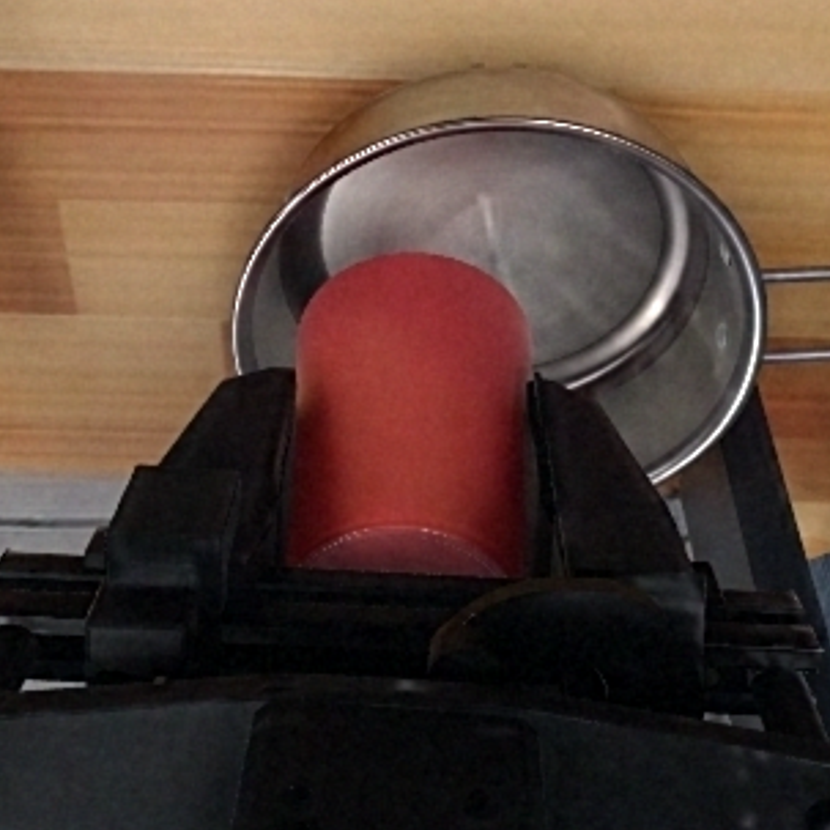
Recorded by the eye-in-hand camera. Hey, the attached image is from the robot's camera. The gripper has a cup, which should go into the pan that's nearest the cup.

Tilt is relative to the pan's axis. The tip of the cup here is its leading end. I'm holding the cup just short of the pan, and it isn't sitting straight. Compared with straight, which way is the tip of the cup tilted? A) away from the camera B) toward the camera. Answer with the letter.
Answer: A
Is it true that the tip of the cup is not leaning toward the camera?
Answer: Yes
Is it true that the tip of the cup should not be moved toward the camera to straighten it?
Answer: No
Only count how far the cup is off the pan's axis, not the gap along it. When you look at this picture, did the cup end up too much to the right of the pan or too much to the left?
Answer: left
